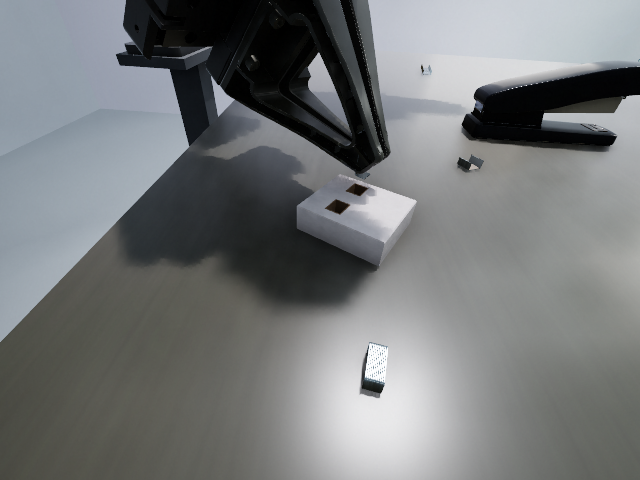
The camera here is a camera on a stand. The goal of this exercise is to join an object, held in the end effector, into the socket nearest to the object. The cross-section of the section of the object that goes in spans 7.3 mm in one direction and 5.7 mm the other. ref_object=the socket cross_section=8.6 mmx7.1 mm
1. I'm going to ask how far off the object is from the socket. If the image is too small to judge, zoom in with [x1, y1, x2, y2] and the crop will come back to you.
[330, 150, 430, 250]
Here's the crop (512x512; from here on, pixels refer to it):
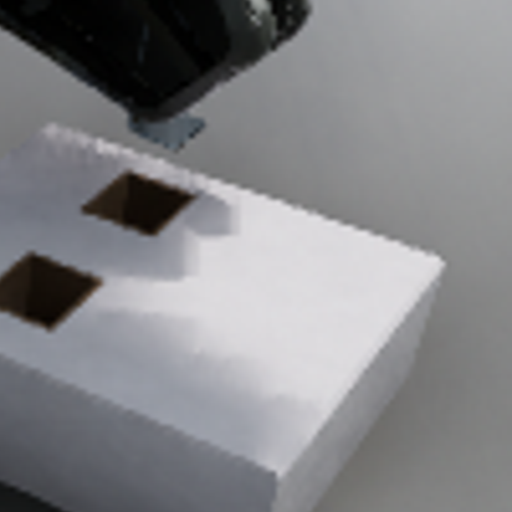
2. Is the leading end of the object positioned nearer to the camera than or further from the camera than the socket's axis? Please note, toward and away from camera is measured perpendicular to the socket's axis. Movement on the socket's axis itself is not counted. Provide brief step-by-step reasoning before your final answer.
Lower end at x=165, y=129, socket at x=139, y=202
Gap along the axis ≈ 6.5 mm
Pushed straight in, it lands at x=155, y=188
Its miss has a component of 15.8 px further from the camera
Scale that way ≈ 5.19 px/mm
Offset = 15.8 / 5.19 = 3.0 mm
Answer: Further
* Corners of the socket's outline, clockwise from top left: x=86, y=209, x=128, y=173, x=192, y=196, x=151, y=233
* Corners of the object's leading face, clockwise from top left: x=123, y=131, x=155, y=107, x=205, y=126, x=175, y=152
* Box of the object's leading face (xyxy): [123, 107, 205, 152]
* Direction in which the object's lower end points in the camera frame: [-0.15, 0.77, 0.63]
